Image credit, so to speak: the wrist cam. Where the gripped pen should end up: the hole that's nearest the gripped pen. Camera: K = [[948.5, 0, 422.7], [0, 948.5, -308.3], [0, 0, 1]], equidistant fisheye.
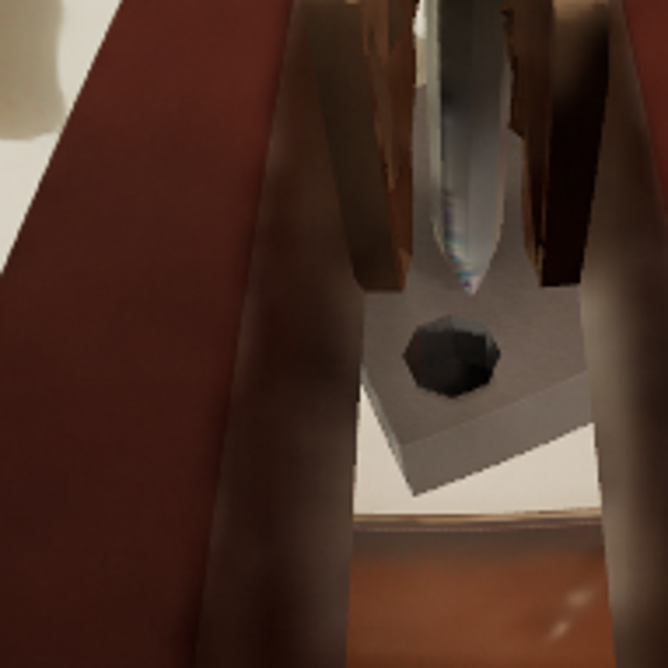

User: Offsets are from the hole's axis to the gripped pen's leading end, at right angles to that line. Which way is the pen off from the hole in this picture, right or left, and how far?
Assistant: Right, 2.8 mm

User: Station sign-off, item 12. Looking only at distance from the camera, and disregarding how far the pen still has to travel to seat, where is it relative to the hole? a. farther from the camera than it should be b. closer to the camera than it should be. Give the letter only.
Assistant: a
